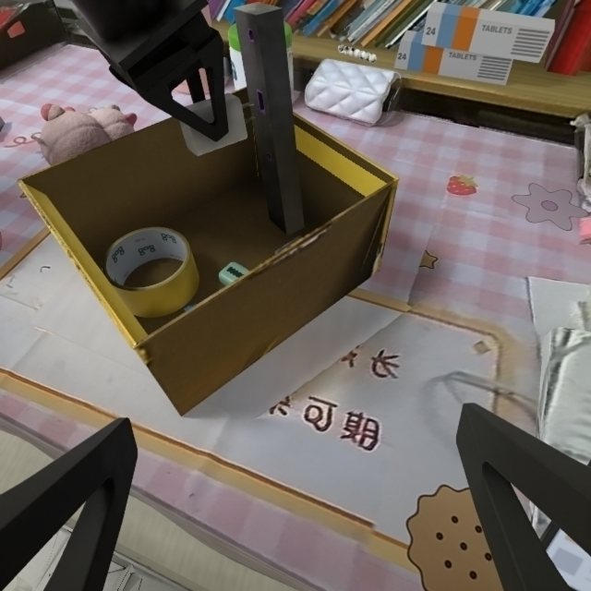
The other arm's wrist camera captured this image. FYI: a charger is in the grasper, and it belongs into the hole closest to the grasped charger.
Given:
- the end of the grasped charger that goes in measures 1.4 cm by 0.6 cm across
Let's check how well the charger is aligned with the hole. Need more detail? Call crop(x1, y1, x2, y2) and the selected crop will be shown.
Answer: crop(170, 50, 270, 150)
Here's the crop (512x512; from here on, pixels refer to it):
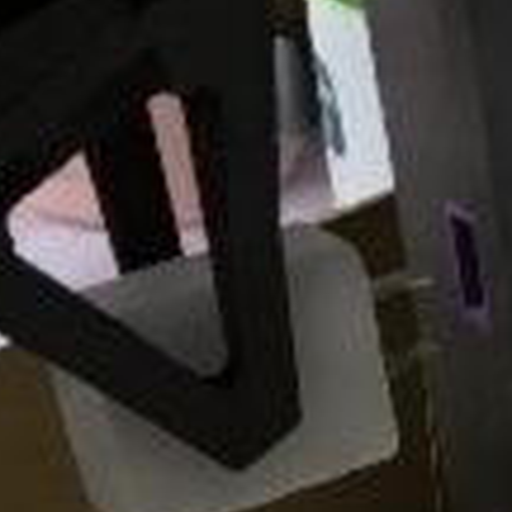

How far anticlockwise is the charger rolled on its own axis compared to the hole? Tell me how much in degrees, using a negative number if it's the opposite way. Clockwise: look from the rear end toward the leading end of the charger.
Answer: 3

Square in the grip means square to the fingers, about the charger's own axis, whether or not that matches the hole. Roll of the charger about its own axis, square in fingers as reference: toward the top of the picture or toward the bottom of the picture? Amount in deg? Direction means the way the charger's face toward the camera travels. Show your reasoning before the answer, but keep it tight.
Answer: Across its leading end, its midline runs from [423, 268] to [438, 352]
Square in the fingers, that would run from [425, 270] to [436, 351]
So it's rolled about 6° toward the top of the picture
Final answer: 6 degrees up

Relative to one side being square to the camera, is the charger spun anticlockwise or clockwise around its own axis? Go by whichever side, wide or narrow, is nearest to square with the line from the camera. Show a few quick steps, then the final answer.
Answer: Across its leading end, its midline runs from [423, 268] to [438, 352]
Square to the camera, that would run from [417, 268] to [444, 353]
So it's rolled about 20° clockwise
Final answer: Clockwise

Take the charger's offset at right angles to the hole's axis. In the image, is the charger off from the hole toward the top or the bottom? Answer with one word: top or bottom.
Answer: bottom

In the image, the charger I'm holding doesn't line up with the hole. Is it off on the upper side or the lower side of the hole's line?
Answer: lower

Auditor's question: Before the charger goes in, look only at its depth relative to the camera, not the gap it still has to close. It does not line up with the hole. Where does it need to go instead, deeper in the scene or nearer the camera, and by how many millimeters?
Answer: Nearer the camera, 9.5 mm

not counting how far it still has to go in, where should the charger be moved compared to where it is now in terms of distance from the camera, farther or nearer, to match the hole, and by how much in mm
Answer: nearer, 9.5 mm
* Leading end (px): [431, 311]
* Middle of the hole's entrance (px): [469, 269]
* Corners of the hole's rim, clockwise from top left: [449, 212], [473, 225], [488, 325], [465, 311]
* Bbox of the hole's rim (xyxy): [449, 212, 488, 325]
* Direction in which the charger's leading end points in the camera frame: [0.84, -0.44, 0.33]
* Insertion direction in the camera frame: [0.84, -0.44, 0.31]
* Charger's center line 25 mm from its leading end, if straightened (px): [301, 356]
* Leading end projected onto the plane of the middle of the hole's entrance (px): [456, 302]
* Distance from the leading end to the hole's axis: 10.4 mm
